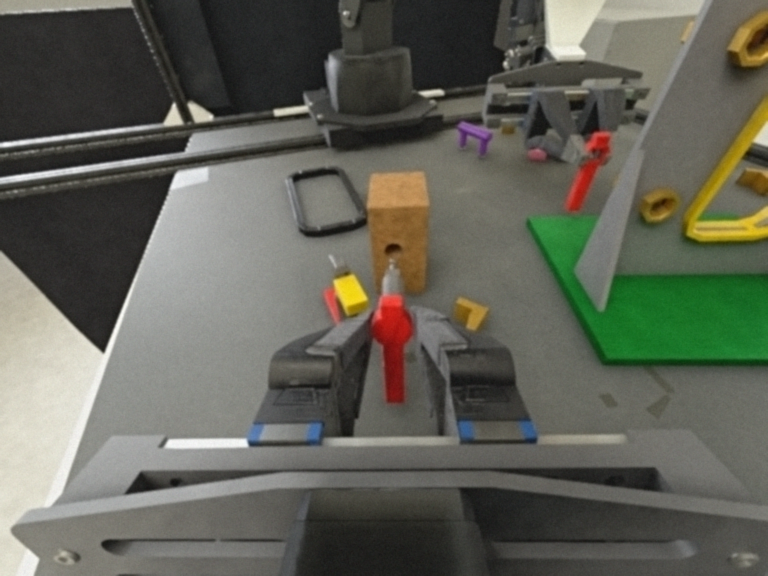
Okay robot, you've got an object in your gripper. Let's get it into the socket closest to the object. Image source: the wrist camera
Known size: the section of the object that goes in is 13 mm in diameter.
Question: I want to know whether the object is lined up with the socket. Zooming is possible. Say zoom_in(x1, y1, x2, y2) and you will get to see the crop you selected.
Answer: zoom_in(340, 220, 450, 330)
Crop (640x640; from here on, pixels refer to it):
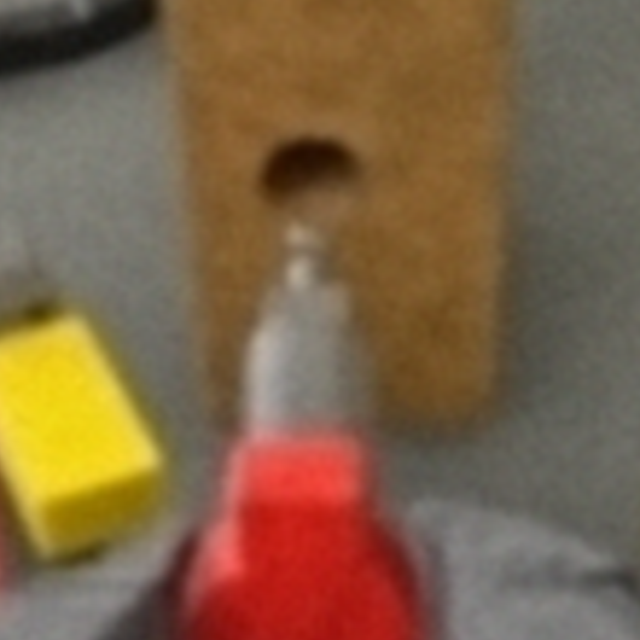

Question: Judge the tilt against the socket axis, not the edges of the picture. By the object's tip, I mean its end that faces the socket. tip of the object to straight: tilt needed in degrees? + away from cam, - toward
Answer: -12.2°
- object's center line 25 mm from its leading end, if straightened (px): (308, 400)
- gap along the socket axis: 17.2 mm
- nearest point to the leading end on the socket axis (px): (312, 268)
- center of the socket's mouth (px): (312, 181)
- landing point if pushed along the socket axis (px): (309, 168)
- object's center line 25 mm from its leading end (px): (307, 361)
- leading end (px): (309, 255)

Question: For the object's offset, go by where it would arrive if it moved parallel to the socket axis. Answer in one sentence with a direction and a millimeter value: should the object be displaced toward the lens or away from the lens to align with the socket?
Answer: It should be displaced 2.0 mm away from the lens.

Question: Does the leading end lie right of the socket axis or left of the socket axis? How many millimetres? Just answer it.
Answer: 0.4 mm left

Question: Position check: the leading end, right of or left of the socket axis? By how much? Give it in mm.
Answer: 0.4 mm left
